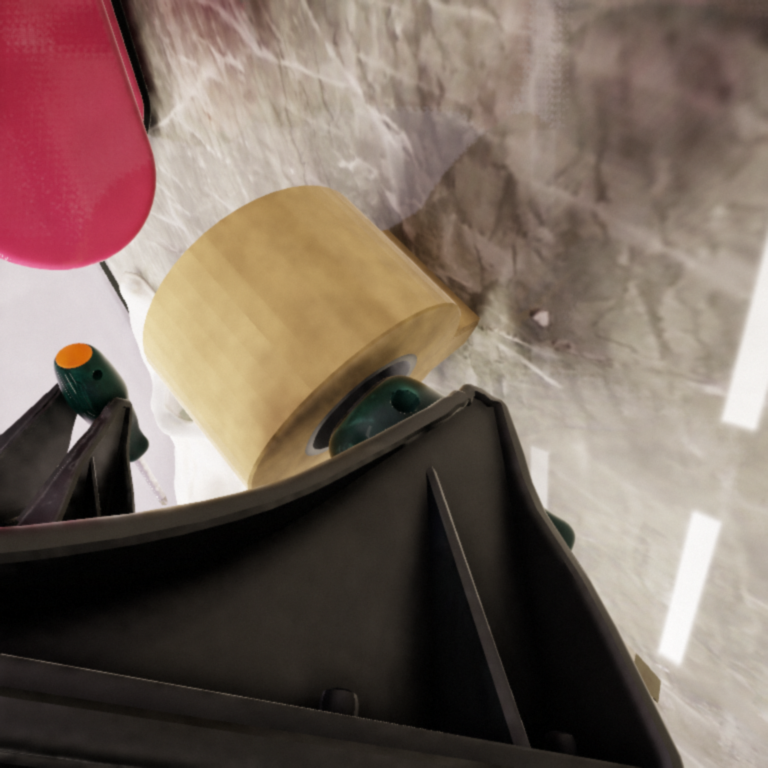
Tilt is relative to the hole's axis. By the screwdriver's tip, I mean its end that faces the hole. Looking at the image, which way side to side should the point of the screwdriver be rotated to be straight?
Right
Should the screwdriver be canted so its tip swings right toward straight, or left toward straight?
Right
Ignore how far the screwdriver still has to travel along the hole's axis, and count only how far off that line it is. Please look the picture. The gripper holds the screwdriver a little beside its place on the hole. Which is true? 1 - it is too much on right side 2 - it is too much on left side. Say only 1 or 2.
2
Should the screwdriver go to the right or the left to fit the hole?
It should go to the right.
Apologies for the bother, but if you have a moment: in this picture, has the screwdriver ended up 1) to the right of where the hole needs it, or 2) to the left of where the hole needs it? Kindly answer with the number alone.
2
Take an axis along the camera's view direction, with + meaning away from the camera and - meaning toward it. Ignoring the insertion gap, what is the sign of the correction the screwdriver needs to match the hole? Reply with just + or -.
+
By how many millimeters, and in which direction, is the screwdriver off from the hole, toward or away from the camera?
16.0 mm toward the camera
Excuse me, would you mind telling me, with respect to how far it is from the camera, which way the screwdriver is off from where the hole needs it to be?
Too near the camera
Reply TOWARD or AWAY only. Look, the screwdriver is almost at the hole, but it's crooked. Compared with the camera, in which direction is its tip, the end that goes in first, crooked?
TOWARD
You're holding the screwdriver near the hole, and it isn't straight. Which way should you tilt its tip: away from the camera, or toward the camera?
away
